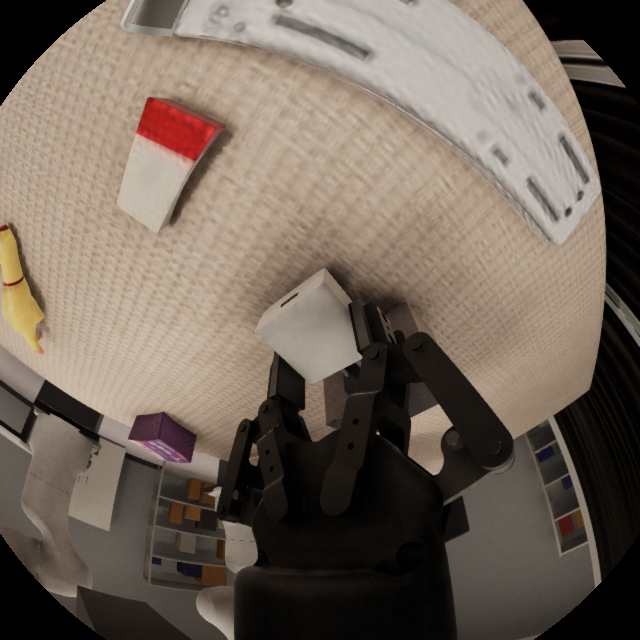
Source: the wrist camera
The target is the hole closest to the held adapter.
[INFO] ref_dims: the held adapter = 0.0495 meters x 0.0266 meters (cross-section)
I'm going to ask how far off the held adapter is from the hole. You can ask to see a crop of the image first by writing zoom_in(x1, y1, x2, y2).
zoom_in(250, 230, 470, 450)
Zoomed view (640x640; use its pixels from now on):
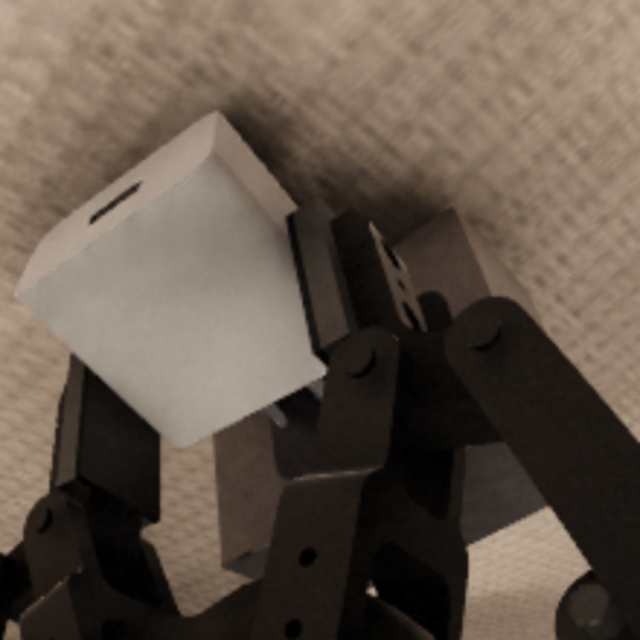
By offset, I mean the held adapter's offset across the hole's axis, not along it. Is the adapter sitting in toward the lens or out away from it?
out
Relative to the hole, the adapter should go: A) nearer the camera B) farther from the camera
A
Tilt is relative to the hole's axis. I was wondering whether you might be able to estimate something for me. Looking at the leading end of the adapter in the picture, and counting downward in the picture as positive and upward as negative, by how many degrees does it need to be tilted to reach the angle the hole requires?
-12°
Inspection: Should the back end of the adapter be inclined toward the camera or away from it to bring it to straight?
The back end should be inclined 8° toward the camera.
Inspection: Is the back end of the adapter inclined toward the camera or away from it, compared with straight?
The back end is inclined 8° away from the camera.
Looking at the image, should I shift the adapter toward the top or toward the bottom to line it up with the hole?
Shift it toward the top of the image.
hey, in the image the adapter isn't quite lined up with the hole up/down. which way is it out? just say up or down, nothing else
down
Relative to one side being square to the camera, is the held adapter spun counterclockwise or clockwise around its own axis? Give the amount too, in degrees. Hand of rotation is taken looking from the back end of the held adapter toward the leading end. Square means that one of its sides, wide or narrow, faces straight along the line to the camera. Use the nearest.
clockwise, 27°
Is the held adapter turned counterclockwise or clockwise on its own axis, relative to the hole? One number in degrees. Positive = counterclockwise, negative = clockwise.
2
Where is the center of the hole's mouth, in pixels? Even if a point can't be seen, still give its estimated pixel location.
(359, 387)
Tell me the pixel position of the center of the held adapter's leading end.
(307, 413)
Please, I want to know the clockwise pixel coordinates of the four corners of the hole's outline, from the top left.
(265, 390), (439, 282), (475, 381), (278, 488)
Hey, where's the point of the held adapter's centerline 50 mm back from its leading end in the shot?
(162, 257)
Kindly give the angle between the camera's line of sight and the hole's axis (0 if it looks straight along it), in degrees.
44°
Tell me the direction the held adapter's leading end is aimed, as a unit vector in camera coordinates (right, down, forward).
[0.62, 0.69, 0.36]
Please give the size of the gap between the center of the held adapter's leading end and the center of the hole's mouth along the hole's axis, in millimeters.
2.9 mm
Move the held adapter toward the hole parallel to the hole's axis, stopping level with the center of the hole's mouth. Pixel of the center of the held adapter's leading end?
(315, 418)
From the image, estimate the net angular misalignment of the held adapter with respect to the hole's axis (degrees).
14°
